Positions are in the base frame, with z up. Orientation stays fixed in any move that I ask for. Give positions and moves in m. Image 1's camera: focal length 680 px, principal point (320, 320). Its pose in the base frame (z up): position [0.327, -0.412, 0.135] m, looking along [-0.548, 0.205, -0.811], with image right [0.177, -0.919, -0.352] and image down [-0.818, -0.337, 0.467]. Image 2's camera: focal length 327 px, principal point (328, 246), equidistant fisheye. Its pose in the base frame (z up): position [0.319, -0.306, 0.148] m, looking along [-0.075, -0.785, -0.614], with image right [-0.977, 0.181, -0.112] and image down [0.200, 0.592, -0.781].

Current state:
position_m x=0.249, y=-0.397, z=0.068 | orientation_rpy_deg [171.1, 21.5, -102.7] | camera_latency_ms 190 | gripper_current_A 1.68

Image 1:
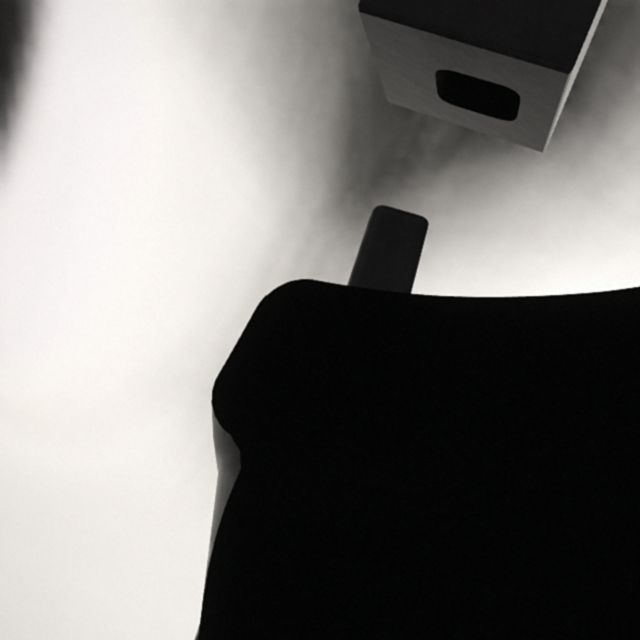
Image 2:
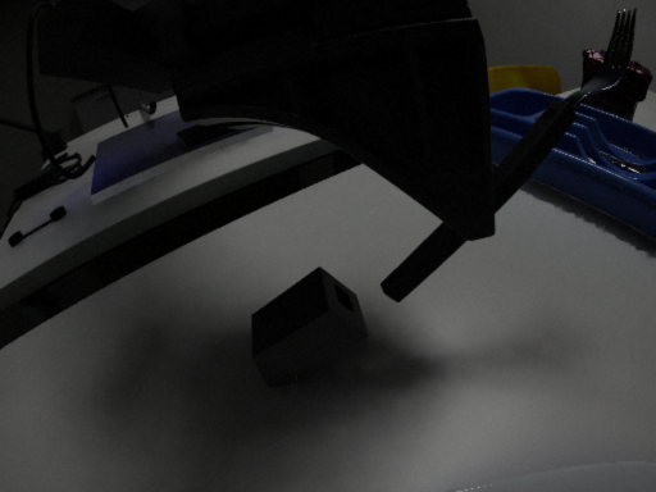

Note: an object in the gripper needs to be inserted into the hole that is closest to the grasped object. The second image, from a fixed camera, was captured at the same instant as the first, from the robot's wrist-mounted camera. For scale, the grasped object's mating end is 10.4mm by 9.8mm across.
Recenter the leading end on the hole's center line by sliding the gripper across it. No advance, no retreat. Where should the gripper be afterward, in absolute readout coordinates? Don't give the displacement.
x=0.254, y=-0.402, z=0.075
